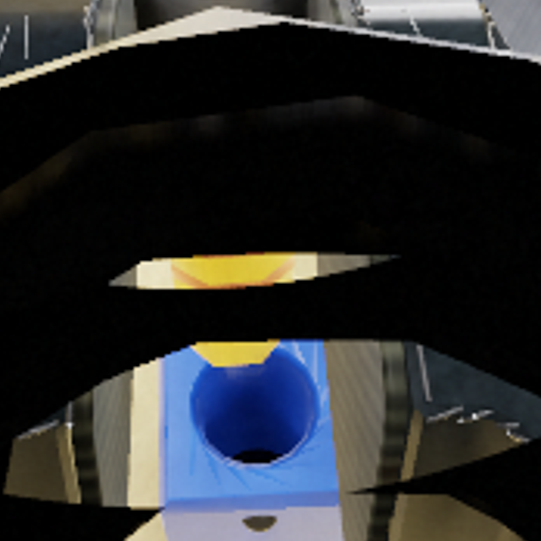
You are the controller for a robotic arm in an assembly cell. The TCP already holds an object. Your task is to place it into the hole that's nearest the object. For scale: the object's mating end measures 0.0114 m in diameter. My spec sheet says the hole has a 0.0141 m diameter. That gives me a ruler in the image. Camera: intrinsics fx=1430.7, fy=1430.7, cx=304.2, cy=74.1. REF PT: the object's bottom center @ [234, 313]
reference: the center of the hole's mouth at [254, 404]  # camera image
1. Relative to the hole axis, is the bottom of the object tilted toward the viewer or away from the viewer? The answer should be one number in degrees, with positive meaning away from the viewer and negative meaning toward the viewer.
-0.7

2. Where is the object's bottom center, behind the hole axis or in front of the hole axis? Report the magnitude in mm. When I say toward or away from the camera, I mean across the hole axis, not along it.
0.0 mm

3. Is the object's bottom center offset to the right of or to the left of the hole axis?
Left
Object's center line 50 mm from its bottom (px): [223, 60]
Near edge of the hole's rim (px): [257, 466]
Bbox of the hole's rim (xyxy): [194, 346, 315, 465]
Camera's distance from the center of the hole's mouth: 18.0 cm
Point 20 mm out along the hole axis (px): [253, 349]
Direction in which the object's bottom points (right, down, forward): [-0.03, 0.52, 0.85]
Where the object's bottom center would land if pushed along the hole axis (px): [239, 405]
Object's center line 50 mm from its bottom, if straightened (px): [220, 67]
